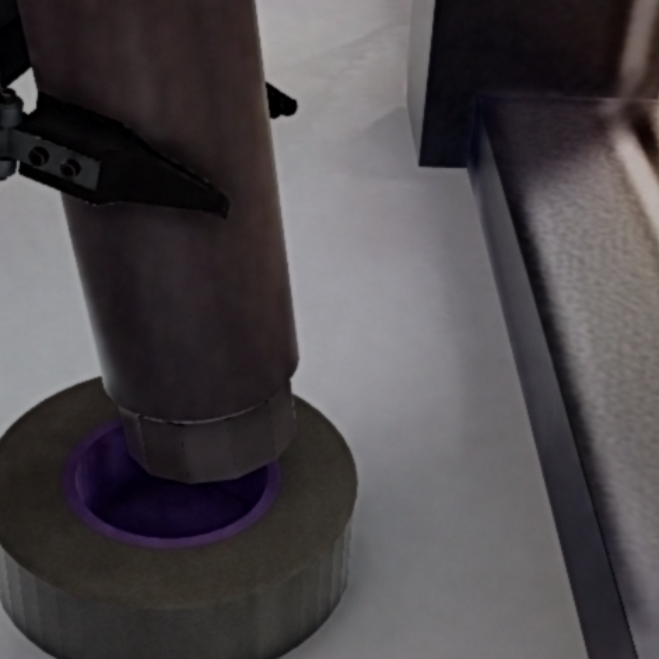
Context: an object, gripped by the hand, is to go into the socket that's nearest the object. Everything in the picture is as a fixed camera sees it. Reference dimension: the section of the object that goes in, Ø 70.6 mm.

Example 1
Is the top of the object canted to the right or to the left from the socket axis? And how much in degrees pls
Left, 8°
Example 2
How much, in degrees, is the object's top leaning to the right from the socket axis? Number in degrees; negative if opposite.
-8
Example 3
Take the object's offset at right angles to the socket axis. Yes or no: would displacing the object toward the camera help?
No
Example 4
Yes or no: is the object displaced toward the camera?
Yes
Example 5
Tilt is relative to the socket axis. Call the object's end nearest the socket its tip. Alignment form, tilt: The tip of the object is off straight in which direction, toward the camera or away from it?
The tip is off straight by 4° toward the camera.
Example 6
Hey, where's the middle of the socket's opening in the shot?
x=172, y=473
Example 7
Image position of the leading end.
x=212, y=431
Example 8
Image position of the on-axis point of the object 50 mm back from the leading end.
x=192, y=315
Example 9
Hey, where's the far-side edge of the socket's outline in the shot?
x=172, y=415
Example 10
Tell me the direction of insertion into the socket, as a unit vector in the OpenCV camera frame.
[-0.06, 0.77, 0.63]
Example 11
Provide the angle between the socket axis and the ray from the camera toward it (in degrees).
50°
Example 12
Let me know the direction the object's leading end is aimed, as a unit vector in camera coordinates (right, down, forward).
[0.08, 0.81, 0.59]
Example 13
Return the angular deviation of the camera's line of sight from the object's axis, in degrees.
55°
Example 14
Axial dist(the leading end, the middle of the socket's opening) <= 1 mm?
No
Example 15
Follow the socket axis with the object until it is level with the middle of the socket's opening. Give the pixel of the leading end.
x=213, y=477
